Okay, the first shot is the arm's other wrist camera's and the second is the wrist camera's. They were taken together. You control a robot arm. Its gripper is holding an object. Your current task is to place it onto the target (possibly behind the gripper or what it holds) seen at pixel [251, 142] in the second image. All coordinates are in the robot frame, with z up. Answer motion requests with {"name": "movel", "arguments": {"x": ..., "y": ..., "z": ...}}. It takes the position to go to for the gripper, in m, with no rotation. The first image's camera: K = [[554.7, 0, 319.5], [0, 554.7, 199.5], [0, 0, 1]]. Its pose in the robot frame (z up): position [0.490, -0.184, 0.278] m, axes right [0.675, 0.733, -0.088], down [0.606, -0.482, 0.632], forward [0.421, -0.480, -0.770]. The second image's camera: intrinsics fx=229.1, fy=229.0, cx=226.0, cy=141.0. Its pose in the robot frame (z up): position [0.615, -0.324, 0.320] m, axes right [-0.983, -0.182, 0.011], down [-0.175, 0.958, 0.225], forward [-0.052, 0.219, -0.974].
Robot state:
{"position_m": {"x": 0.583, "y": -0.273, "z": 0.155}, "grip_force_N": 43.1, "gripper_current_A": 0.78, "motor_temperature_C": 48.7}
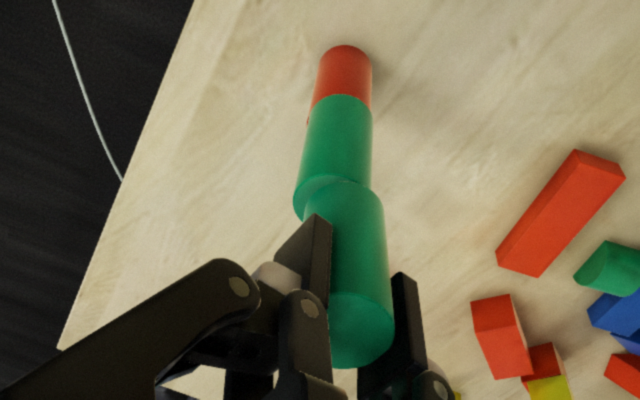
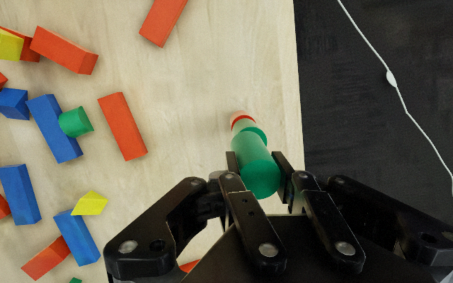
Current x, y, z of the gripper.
{"x": 0.583, "y": -0.273, "z": 0.155}
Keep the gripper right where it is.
{"name": "movel", "arguments": {"x": 0.583, "y": -0.273, "z": 0.155}}
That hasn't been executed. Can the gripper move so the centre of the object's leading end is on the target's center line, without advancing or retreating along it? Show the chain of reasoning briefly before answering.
Now at {"x": 0.583, "y": -0.273, "z": 0.155}
Move by {"x": -0.004, "y": -0.003, "z": 0.000}
x: 0.583 - 0.004 = 0.579
y: -0.273 - 0.003 = -0.276
z: 0.155 + 0.000 = 0.155
Answer: {"name": "movel", "arguments": {"x": 0.579, "y": -0.276, "z": 0.155}}
